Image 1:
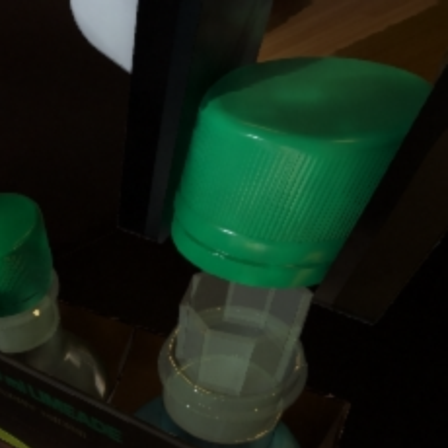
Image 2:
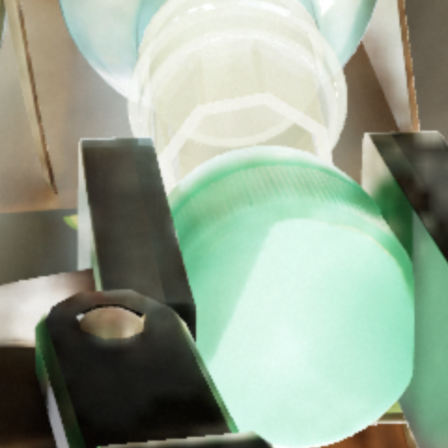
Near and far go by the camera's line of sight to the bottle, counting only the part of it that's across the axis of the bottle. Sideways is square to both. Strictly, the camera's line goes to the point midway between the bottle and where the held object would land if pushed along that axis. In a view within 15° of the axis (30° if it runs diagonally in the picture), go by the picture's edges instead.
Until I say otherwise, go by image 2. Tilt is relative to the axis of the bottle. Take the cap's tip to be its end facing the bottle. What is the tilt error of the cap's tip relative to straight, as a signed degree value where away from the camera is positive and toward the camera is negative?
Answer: +9°
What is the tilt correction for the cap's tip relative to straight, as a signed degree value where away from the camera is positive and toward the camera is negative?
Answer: -9°
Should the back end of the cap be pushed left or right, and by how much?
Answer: Left, 6°
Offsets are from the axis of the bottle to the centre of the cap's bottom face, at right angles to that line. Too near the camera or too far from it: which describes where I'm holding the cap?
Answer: Too far from it.
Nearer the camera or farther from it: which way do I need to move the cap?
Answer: Nearer the camera.
